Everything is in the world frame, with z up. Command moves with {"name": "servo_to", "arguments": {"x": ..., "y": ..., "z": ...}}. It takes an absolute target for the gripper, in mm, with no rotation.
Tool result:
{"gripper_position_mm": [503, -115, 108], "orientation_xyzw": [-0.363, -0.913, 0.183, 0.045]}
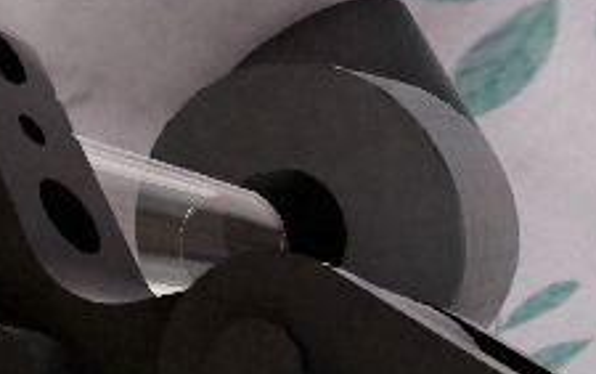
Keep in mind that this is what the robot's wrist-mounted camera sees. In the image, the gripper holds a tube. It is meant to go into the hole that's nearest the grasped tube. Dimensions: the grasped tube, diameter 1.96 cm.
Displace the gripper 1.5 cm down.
{"name": "servo_to", "arguments": {"x": 503, "y": -115, "z": 93}}
